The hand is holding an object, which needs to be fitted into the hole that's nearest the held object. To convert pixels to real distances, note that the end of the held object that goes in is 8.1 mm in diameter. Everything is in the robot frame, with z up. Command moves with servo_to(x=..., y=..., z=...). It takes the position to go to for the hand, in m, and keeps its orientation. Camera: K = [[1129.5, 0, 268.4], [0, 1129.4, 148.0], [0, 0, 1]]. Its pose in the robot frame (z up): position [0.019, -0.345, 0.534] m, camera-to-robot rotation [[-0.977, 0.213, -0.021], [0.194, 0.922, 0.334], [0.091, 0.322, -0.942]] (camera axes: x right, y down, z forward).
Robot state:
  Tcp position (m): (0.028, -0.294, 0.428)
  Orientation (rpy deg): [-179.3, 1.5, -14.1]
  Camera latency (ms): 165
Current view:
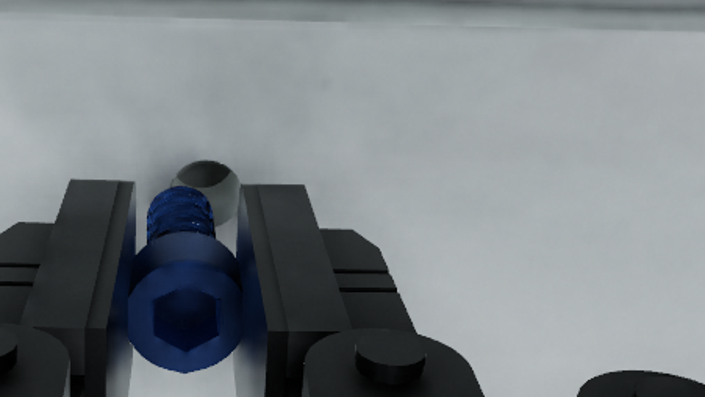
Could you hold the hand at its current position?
servo_to(x=0.028, y=-0.294, z=0.428)
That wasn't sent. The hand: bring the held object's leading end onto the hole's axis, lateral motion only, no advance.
servo_to(x=0.024, y=-0.295, z=0.428)
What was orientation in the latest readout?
[-179.3, 1.5, -14.1]
